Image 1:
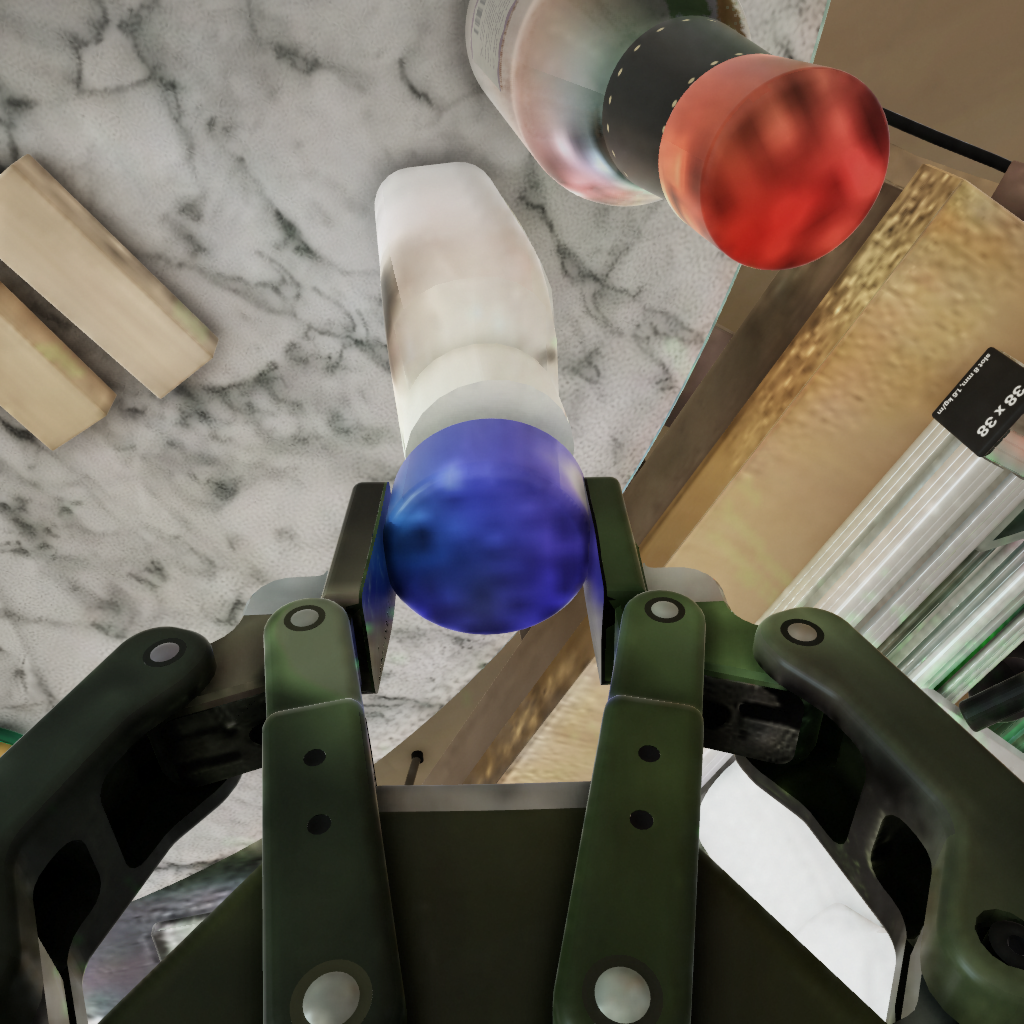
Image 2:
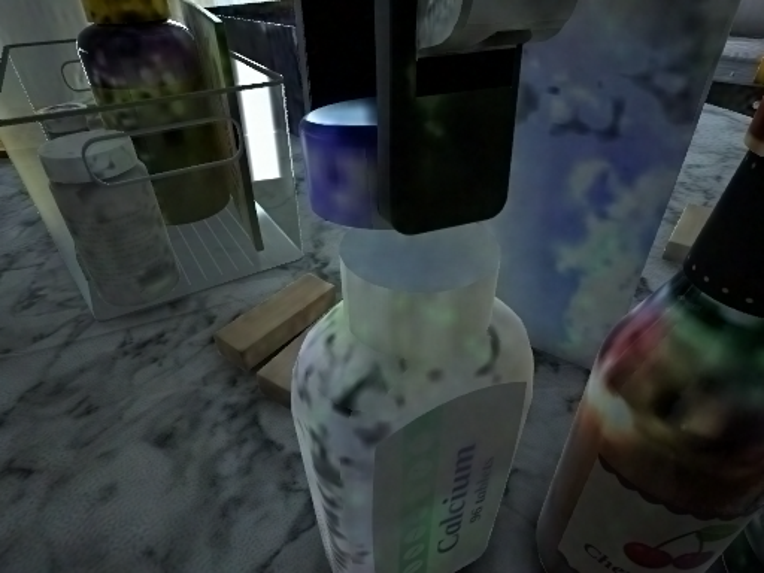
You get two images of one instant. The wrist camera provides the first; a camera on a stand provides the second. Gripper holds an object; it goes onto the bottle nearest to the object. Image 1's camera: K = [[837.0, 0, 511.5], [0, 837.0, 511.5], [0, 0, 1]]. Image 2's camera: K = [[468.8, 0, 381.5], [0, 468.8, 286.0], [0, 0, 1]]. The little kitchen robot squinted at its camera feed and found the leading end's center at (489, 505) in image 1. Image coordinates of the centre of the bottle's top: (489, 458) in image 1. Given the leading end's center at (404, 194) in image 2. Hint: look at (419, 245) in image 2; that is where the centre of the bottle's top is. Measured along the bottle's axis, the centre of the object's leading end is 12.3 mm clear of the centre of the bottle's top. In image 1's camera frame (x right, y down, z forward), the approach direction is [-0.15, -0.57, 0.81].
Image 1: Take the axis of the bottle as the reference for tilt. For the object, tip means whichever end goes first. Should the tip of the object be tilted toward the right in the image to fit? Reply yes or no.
no
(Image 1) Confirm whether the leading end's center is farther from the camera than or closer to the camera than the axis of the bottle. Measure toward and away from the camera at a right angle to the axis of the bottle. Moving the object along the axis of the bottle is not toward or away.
Farther
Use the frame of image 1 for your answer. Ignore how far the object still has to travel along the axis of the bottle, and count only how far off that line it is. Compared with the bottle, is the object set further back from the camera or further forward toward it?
Further back
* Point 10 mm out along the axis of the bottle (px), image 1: (496, 485)
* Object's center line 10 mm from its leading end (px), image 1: (489, 536)
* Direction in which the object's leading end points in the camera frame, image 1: [-0.02, -0.59, 0.81]
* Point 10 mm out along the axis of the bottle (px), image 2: (420, 204)
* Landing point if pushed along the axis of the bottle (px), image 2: (403, 244)
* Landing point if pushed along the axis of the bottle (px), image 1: (481, 472)
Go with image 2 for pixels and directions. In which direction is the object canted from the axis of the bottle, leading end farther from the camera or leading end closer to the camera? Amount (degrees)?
6° closer
